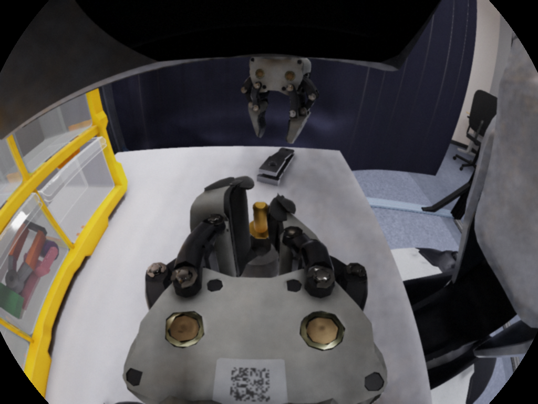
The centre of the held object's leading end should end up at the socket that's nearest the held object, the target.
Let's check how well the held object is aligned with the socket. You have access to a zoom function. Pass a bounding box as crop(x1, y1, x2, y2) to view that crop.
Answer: crop(220, 180, 320, 280)
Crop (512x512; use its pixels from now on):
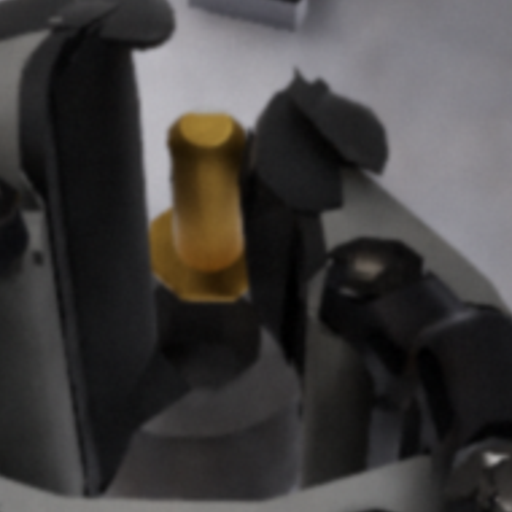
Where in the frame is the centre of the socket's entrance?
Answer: (193, 332)
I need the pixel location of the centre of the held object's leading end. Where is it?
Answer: (209, 250)
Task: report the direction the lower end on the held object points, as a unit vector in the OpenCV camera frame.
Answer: [-0.02, 0.64, 0.77]
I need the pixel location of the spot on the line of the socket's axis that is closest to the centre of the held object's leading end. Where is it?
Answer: (192, 252)
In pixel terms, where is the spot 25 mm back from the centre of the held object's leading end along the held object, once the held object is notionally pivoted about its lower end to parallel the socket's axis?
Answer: (210, 124)
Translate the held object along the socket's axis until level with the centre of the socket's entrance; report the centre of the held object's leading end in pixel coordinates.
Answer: (209, 331)
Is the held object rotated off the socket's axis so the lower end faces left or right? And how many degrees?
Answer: Right, 1.1°
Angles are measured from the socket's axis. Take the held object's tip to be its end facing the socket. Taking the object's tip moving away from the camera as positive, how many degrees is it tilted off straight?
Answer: 9.6°
